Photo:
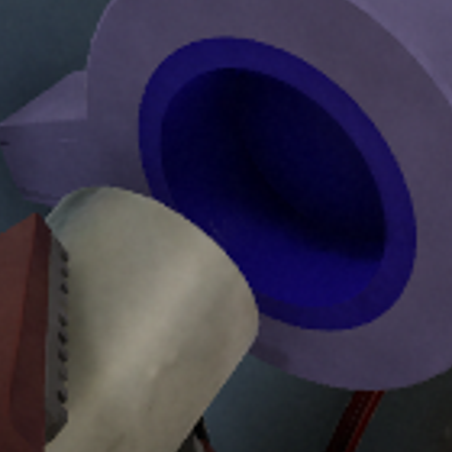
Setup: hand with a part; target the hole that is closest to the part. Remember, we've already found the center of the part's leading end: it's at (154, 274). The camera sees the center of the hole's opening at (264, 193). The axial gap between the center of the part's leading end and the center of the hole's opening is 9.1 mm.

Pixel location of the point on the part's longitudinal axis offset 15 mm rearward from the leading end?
(99, 345)

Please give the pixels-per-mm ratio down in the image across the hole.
7.2

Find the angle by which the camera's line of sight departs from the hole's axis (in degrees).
51

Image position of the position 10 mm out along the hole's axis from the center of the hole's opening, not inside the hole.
(218, 232)

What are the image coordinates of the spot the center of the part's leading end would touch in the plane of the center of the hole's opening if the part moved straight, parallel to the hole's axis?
(192, 241)

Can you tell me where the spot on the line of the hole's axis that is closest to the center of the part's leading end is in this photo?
(222, 229)

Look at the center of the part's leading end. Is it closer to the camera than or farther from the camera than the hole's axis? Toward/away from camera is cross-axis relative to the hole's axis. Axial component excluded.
farther

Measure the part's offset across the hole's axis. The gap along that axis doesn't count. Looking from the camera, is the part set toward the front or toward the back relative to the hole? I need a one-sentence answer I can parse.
It is set toward the back.

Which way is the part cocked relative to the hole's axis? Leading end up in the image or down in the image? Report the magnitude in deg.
11° up

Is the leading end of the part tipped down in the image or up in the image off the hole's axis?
up
